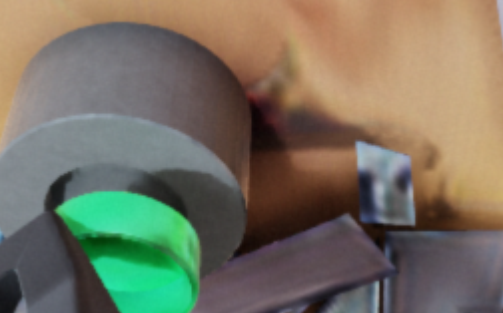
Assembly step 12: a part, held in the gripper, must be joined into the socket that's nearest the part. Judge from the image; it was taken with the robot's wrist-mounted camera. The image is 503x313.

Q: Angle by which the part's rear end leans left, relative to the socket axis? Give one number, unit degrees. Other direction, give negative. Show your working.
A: Leading end at (122, 241)
10 mm back along its center line: (115, 283)
If it were straight, that would be at (115, 283)
The difference has a component of 0.1 px right
At about 5.55 px/mm, that's 0.1 / 5.55 = 0.0 mm
Its rear end leans asin(0.0 / 10) = 0° that way
Answer: 0

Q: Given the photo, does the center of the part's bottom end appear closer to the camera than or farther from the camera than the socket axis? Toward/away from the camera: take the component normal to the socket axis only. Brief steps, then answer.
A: Leading end at (122, 241), socket at (115, 216)
Gap along the axis ≈ 20.0 mm
Pushed straight in, it lands at (134, 166)
Its miss has a component of 51.4 px closer to the camera
Scale that way ≈ 3.29 px/mm
Offset = 51.4 / 3.29 = 15.6 mm
Answer: Closer
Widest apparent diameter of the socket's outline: 144 px
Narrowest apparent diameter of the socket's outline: 96 px
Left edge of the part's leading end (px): (44, 228)
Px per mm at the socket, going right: 4.6
